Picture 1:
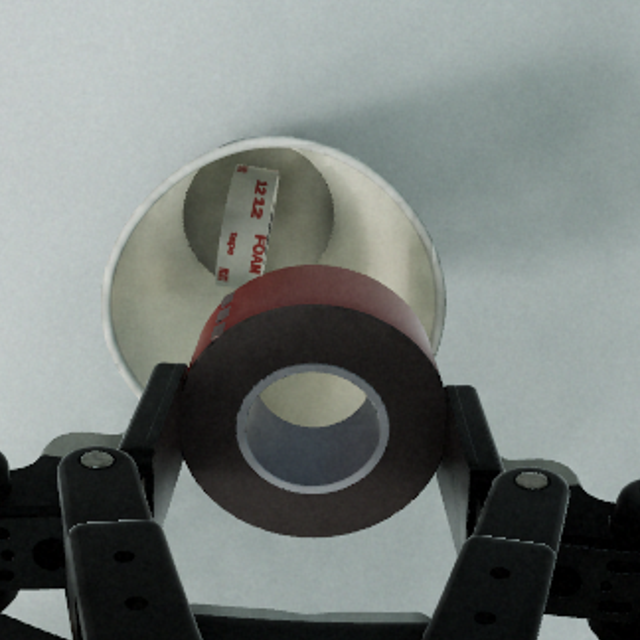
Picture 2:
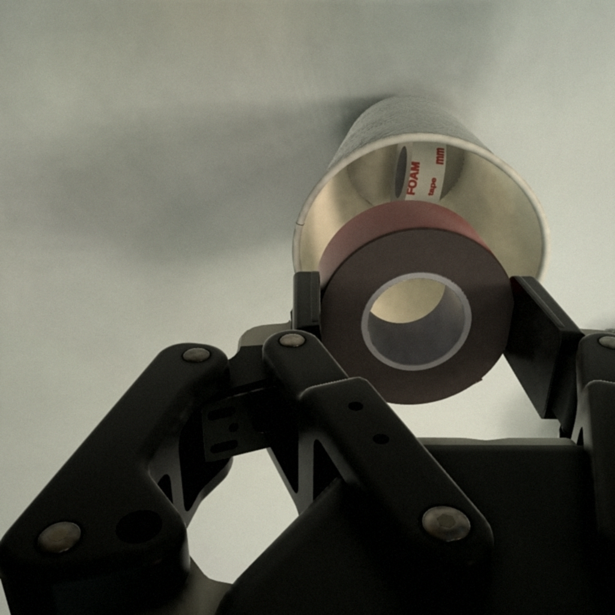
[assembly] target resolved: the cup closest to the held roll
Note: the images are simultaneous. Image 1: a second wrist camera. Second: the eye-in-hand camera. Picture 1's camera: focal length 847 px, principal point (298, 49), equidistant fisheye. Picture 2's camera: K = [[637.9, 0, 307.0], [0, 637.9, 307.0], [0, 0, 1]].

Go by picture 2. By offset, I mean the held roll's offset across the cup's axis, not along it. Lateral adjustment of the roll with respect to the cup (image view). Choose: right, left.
Right
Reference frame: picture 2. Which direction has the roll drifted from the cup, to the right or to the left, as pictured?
It has drifted to the left.
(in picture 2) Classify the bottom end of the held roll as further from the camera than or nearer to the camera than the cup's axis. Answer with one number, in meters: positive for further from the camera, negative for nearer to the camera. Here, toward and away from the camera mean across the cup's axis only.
-0.0065
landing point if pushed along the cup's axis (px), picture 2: (400, 244)
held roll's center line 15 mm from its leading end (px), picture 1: (312, 406)
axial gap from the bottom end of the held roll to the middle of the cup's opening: 0.0319 m
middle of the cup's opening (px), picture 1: (275, 309)
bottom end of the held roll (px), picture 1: (312, 375)
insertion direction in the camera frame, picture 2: [0.10, -0.48, 0.87]
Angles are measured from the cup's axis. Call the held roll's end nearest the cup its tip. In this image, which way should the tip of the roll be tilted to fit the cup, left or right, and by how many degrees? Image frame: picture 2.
Right, 6 degrees
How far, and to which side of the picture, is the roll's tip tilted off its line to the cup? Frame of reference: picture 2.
6° to the left
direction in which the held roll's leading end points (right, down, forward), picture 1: [0.02, -0.05, 1.00]
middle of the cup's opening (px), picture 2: (418, 259)
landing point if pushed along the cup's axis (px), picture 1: (300, 330)
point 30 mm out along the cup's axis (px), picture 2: (423, 299)
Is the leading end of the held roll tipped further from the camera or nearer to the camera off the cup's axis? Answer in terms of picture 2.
further
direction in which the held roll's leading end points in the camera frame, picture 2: [0.00, -0.43, 0.90]
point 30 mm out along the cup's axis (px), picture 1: (283, 349)
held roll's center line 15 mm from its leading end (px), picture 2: (411, 307)
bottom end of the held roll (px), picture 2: (403, 285)
